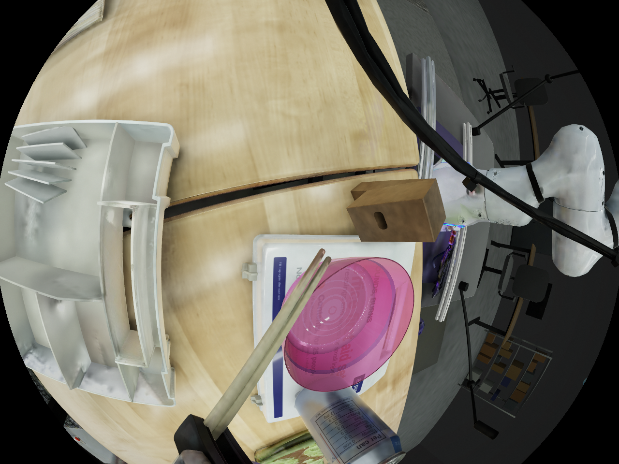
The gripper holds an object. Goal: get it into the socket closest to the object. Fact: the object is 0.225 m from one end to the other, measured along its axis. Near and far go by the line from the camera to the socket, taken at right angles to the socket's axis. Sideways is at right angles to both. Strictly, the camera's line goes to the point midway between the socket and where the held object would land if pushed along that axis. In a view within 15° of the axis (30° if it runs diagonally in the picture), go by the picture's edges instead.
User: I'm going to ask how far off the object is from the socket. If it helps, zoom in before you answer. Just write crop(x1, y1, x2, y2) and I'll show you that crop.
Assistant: crop(250, 160, 420, 330)
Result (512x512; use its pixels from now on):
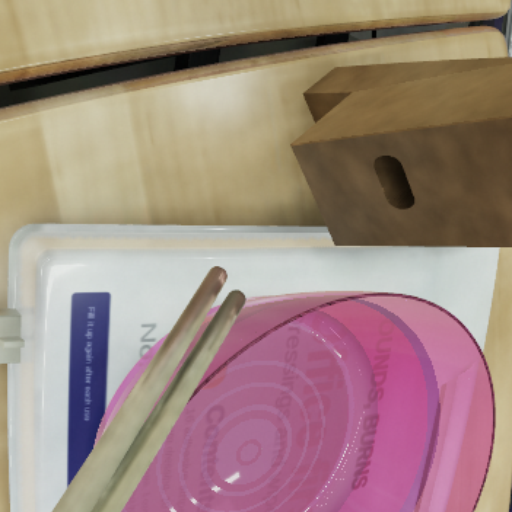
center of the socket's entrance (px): (394, 182)

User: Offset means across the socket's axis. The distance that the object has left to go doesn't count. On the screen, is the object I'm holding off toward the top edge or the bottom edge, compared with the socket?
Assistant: top
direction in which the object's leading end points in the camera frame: [0.49, -0.69, 0.54]

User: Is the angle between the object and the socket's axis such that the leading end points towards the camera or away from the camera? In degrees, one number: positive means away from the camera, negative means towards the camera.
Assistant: 0

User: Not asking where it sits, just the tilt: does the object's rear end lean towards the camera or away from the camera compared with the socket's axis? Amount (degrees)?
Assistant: 0 degrees
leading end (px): (230, 282)
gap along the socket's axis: 52 mm
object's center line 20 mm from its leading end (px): (181, 363)
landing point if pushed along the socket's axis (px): (365, 152)
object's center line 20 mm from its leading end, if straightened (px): (160, 346)

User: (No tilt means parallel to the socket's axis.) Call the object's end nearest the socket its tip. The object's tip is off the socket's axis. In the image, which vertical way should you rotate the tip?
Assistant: Down

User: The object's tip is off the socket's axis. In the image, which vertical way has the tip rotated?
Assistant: Up
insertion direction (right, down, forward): [0.67, -0.54, 0.51]
